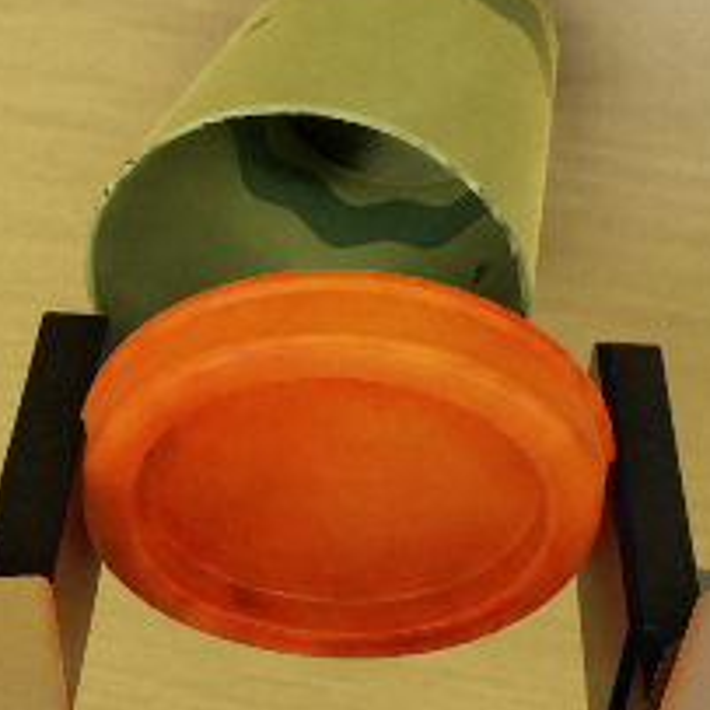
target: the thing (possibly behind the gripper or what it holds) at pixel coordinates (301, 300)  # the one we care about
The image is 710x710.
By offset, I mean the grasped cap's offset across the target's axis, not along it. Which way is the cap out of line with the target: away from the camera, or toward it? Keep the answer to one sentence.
It is out of line away from the camera.

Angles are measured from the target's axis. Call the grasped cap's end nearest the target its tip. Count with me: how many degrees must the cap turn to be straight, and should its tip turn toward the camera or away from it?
4 degrees, away from the camera.

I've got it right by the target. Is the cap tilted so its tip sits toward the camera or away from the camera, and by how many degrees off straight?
Tip toward the camera, 4°

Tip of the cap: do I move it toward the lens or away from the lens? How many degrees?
Away from the lens, 4°

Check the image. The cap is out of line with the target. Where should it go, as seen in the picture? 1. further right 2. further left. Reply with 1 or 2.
2

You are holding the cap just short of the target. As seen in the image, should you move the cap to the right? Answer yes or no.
No

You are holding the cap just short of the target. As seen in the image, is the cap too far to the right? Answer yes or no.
Yes

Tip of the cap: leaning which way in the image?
Left
